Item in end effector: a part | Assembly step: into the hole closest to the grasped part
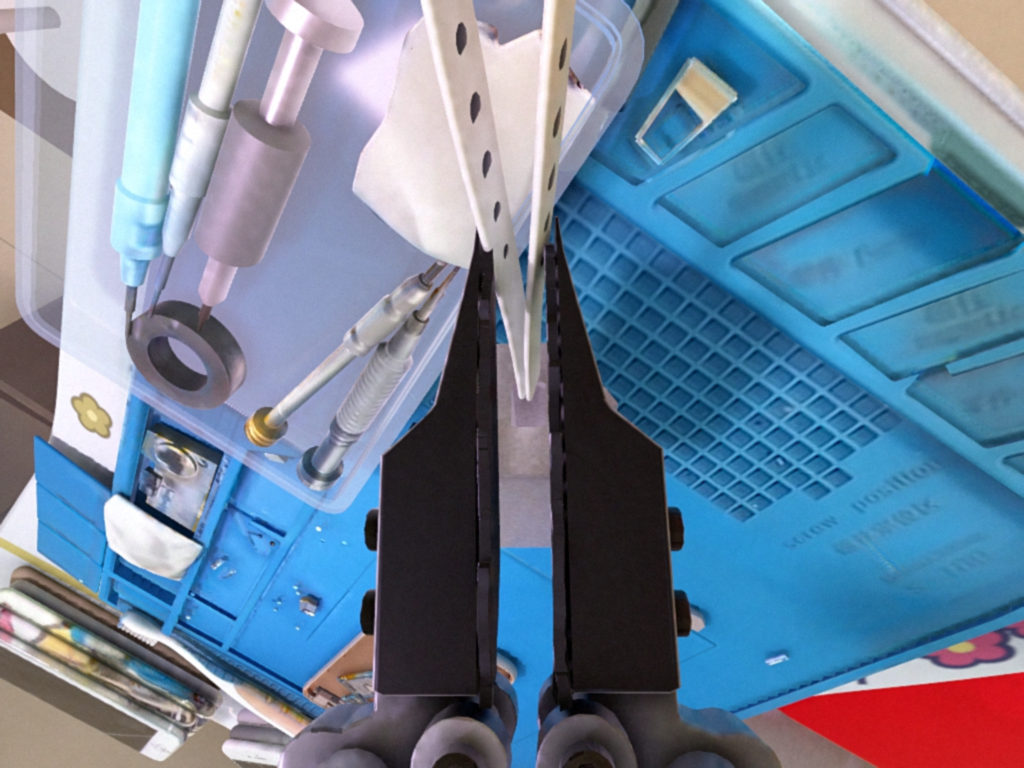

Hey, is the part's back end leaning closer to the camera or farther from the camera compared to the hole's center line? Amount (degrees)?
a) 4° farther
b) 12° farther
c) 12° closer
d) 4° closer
d

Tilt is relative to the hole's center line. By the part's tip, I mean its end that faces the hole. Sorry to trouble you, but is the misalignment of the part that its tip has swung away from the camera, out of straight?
Yes

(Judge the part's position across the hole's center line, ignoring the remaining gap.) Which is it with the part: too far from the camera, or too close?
Too far from the camera, 3.2 mm.

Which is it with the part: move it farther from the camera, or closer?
Move it closer to the camera, 3.2 mm.

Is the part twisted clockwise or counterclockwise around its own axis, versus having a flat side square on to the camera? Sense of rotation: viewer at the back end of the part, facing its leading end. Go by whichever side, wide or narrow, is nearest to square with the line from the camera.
Clockwise

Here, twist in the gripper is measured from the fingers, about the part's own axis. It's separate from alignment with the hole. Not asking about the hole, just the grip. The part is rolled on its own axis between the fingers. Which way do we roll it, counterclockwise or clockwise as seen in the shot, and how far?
Counterclockwise, 16°

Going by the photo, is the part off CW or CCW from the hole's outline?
It's off 15° CW.

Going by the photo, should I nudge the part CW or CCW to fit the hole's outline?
Nudge it 15° CCW.
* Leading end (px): (529, 384)
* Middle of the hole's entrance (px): (528, 404)
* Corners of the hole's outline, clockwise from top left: (511, 382), (545, 381), (546, 426), (511, 427)
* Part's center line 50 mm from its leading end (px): (518, 214)
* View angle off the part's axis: 28°
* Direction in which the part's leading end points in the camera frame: [0.06, 0.47, 0.88]
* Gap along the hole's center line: 2.7 mm
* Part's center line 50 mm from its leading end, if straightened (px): (517, 195)
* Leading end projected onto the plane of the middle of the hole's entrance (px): (529, 391)
